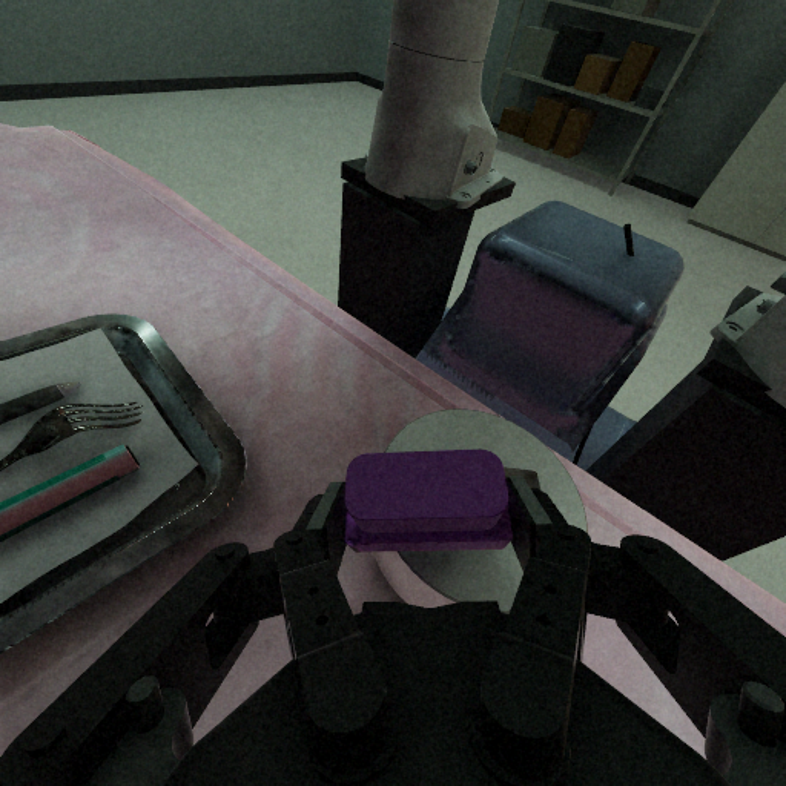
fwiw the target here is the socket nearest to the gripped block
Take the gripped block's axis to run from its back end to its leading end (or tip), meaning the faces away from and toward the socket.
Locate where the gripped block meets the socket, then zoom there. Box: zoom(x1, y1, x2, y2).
zoom(220, 336, 670, 786)
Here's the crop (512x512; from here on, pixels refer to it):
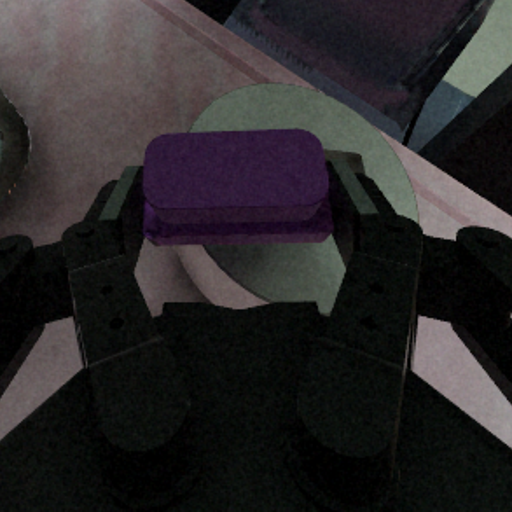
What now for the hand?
Swing the gripped block's back end 13° right and 9° toward the top of the picture, pivoting on its leading end. Roll it 3° clockwise, as seen from its back end. Shift the gripped block 34 mm right and 20 mm toward the top of the picture. Then push it straight in.
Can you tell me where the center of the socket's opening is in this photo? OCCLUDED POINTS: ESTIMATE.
[299, 177]
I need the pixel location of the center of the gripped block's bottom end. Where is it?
[235, 200]
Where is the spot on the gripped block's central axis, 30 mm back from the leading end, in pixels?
[233, 175]
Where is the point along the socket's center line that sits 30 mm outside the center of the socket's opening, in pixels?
[323, 142]
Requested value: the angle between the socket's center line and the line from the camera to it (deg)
34°
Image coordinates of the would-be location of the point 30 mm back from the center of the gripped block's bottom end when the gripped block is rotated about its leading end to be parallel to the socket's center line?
[254, 162]
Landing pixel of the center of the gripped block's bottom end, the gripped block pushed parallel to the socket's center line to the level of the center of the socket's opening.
[226, 216]
